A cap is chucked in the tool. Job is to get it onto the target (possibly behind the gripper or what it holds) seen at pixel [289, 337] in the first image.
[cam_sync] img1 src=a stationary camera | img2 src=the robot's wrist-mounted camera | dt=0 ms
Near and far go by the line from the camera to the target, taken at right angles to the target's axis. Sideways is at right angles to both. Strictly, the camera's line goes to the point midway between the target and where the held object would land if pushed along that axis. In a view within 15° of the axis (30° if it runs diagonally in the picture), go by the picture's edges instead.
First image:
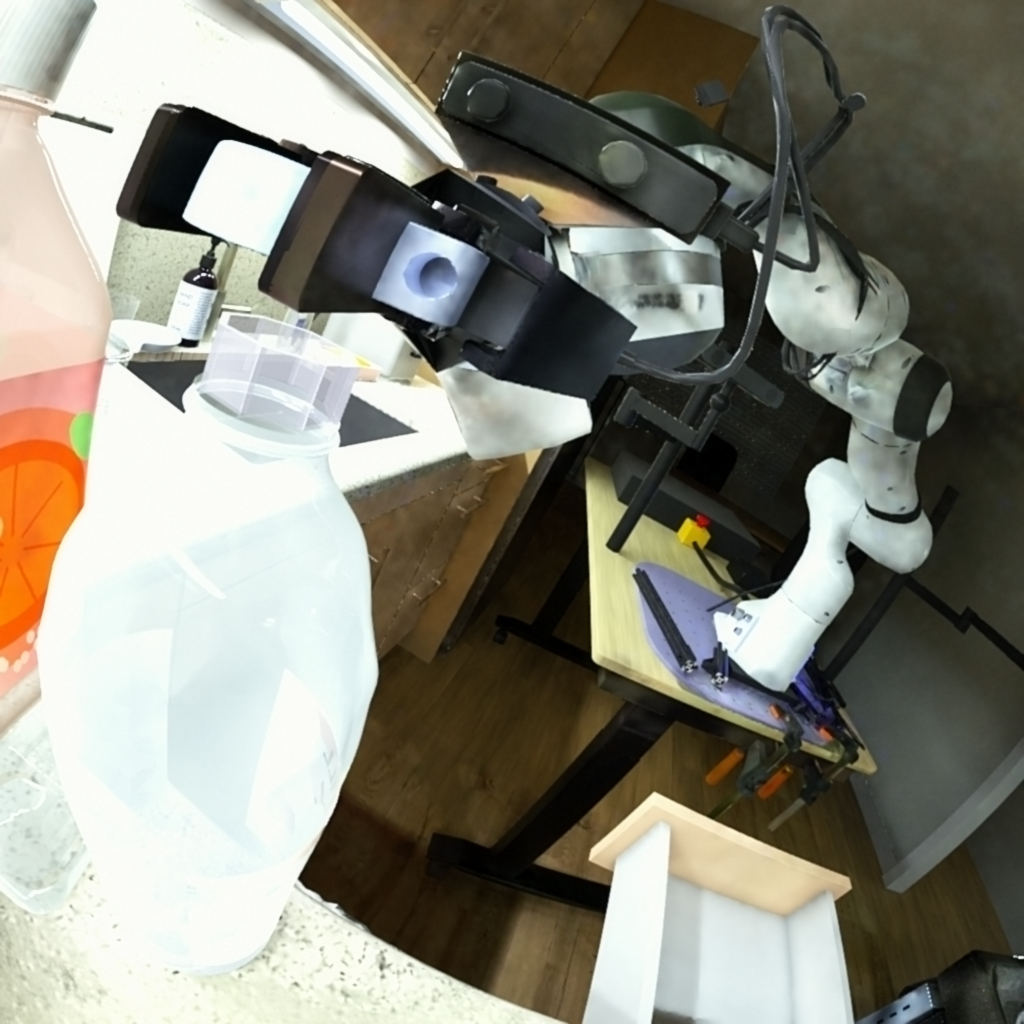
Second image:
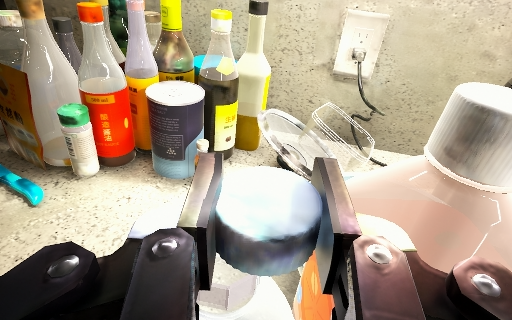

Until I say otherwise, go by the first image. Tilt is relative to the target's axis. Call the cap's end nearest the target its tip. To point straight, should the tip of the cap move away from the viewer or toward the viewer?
toward
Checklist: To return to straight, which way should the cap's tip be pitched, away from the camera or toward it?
The tip should be pitched 2° toward the camera.
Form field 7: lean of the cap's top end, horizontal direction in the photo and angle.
Right, 3°
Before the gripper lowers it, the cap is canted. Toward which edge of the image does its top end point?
Right
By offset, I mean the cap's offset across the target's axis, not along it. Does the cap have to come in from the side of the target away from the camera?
Yes
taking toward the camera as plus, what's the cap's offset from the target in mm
-7.3 mm
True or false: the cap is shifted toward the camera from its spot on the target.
False
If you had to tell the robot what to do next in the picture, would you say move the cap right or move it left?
I'd say move it right.
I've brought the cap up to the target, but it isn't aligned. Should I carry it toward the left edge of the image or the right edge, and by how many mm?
The right edge, 9.9 mm
